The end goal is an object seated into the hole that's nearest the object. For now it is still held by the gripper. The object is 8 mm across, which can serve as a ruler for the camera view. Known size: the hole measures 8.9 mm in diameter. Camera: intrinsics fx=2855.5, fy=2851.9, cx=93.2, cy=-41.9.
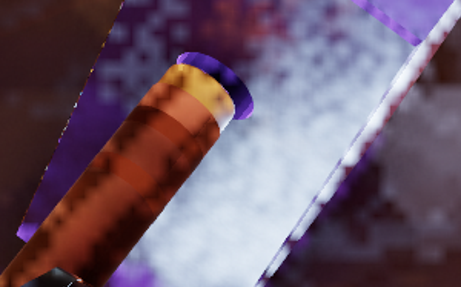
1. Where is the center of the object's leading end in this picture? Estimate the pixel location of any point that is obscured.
(203, 89)
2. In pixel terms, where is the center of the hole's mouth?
(214, 86)
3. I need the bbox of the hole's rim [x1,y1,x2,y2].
[176, 51, 253, 119]
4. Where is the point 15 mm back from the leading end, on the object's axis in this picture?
(112, 204)
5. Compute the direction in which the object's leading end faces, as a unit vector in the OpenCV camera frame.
[0.58, -0.69, 0.43]
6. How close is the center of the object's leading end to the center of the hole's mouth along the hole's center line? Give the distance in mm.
2 mm
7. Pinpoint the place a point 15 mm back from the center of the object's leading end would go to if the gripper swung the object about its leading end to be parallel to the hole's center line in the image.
(113, 200)
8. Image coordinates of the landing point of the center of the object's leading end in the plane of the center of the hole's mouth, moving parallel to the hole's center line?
(215, 74)
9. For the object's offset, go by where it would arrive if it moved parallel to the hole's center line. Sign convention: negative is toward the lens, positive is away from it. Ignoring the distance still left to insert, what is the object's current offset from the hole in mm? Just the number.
-2
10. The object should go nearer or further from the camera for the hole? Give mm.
Further, 2 mm.
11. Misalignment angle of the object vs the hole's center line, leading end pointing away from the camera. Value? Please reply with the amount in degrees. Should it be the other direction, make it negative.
-4
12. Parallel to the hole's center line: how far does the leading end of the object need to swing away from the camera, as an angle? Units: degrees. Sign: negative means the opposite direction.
4
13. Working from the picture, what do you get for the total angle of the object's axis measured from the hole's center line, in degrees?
4°
